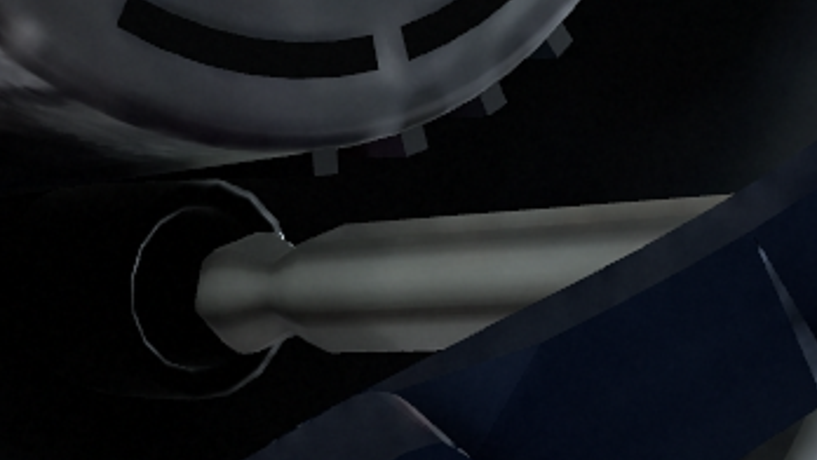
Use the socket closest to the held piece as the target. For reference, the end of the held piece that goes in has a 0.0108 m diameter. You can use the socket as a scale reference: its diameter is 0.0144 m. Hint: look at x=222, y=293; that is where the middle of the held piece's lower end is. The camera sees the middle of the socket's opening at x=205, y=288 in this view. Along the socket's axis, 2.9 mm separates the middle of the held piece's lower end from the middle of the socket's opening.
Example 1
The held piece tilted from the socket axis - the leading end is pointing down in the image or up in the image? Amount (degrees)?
3° down
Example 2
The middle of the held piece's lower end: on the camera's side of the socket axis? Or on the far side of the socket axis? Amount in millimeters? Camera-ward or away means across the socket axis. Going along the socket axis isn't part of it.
0.1 mm to the camera's side
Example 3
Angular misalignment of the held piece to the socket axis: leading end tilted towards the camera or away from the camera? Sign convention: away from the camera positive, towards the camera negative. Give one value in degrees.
-4
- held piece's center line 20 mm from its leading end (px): x=369, y=286
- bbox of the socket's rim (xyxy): [135, 204, 273, 372]
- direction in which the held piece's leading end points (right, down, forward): [-0.69, 0.16, 0.70]
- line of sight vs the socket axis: 34°
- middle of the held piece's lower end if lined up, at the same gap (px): x=223, y=289
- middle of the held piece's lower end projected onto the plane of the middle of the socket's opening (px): x=204, y=293
